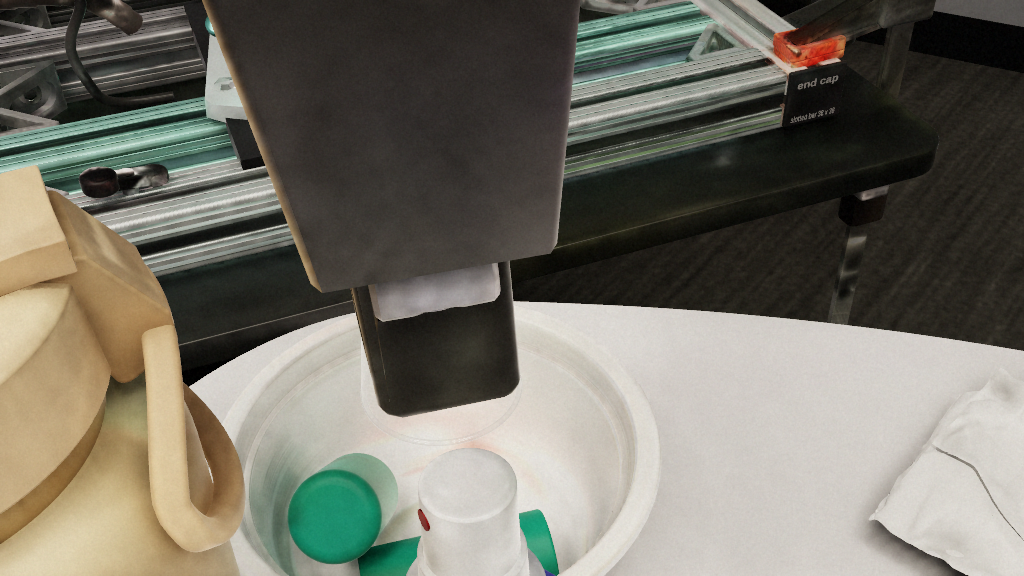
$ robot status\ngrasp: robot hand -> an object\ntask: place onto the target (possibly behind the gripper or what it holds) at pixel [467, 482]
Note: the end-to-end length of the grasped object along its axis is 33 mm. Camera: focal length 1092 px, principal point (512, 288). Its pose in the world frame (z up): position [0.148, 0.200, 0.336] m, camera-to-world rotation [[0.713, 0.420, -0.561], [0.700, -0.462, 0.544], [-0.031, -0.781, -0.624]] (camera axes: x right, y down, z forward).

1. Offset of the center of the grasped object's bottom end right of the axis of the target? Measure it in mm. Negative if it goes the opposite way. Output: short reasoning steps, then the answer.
Bottom at (441, 388), target at (467, 482)
Gap along the axis ≈ 17.5 mm
Pushed straight on, it lands at (448, 458)
Its miss has a component of 16.3 px left
Scale that way ≈ 5.62 px/mm
Offset = 16.3 / 5.62 = 2.9 mm
Answer: -2.9
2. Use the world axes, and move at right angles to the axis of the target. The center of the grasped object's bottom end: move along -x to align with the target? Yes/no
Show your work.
Move right ≈ 2.9 mm, along [0.63, 0.77, 0.00]
Move farther from the camera ≈ -6.0 mm, along [-0.77, 0.63, 0.00]
x: 2.9 × 0.63 + -6.0 × -0.77 = 6.4 mm
Answer: no
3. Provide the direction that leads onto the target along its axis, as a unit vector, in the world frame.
[0.00, 0.00, -1.00]
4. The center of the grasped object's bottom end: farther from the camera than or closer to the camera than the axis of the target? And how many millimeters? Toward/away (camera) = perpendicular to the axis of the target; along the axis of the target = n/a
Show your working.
Bottom at (441, 388), target at (467, 482)
Gap along the axis ≈ 17.5 mm
Pushed straight on, it lands at (448, 458)
Its miss has a component of 25.3 px farther from the camera
Scale that way ≈ 4.21 px/mm
Offset = 25.3 / 4.21 = 6.0 mm
Answer: farther, 6.0 mm
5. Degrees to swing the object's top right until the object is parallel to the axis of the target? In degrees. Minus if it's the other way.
-1
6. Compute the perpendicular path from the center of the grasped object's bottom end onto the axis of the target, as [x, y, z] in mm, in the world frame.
[6.5, -1.6, 0.0]
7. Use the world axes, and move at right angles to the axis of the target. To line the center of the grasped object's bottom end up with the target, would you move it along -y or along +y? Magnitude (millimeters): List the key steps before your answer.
Move right ≈ 2.9 mm, along [0.63, 0.77, 0.00]
Move farther from the camera ≈ -6.0 mm, along [-0.77, 0.63, 0.00]
y: 2.9 × 0.77 + -6.0 × 0.63 = -1.5 mm
Answer: -y, 1.5 mm
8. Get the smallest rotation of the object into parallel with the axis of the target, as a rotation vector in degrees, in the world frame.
[1, 0, 0]
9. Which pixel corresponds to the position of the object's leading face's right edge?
(522, 381)
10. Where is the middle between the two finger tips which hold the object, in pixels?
(441, 336)
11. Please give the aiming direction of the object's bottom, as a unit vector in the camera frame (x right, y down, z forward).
[0.02, 0.79, 0.61]
